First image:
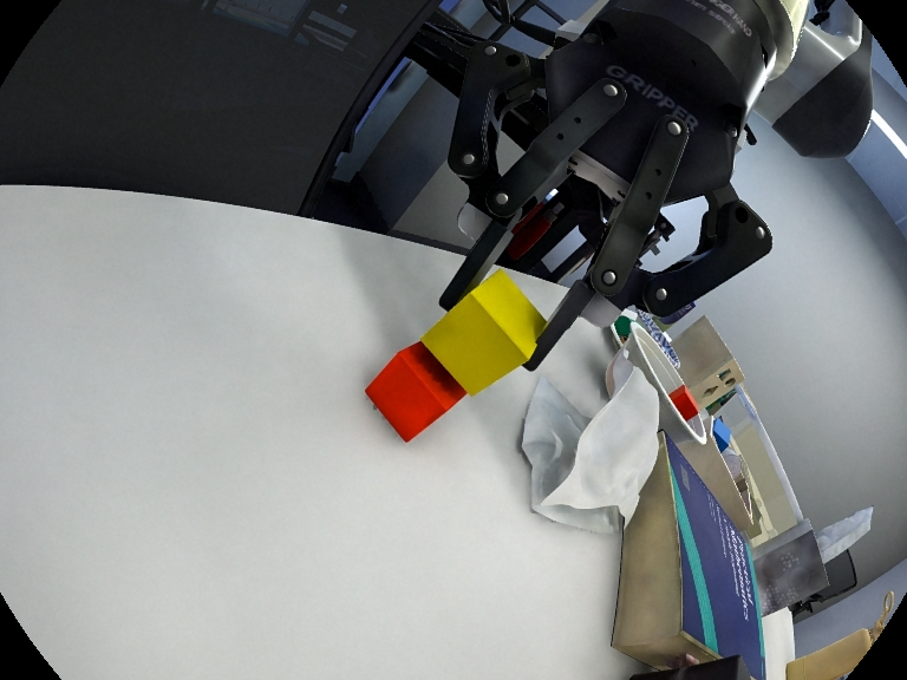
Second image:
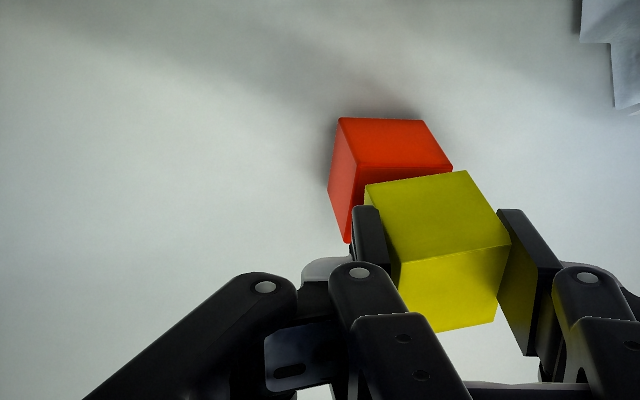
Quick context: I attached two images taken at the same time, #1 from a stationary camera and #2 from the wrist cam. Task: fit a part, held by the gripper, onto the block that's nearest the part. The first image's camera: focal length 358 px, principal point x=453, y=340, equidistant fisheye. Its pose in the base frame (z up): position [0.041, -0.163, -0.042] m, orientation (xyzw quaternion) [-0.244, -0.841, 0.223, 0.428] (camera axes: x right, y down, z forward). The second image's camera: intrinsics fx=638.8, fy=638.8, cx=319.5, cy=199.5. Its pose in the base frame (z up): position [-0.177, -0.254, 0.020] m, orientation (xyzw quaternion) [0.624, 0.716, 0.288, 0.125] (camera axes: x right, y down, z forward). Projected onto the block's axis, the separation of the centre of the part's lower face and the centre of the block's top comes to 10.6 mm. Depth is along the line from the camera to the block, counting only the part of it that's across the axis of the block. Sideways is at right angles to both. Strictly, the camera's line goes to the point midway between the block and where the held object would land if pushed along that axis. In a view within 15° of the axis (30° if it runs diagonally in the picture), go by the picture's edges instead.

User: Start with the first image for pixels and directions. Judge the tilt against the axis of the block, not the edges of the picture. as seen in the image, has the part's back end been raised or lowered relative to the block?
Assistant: it's been lowered.

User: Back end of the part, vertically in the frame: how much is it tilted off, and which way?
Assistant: 3°, down

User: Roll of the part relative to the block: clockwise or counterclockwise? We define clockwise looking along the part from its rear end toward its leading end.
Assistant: Counterclockwise

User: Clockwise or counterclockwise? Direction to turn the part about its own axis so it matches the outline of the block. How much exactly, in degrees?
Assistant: Clockwise, 8 deg

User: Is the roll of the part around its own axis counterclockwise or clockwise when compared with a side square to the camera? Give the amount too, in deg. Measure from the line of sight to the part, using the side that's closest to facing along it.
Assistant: Counterclockwise, 6 deg

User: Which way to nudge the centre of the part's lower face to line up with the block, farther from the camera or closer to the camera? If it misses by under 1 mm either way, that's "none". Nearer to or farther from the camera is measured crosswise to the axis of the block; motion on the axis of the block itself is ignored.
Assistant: Closer

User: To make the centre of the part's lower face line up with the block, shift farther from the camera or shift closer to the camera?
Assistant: Closer

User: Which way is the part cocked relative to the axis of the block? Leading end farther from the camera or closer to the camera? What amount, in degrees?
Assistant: Farther, 5 deg

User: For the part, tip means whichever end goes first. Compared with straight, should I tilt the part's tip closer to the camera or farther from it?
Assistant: Closer to the camera.
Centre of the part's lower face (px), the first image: x=462, y=350
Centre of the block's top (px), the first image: x=441, y=368
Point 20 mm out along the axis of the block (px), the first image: x=473, y=339
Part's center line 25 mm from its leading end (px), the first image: x=505, y=316
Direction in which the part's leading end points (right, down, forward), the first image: [-0.61, 0.51, 0.61]
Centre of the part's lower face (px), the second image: x=410, y=217
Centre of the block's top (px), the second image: x=398, y=207
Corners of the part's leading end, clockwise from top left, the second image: x=364, y=184, x=466, y=168, x=451, y=246, x=359, y=262
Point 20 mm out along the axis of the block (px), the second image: x=418, y=248
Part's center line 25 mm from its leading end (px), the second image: x=443, y=281
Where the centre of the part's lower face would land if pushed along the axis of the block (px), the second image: x=400, y=196
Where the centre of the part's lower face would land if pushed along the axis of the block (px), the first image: x=446, y=364
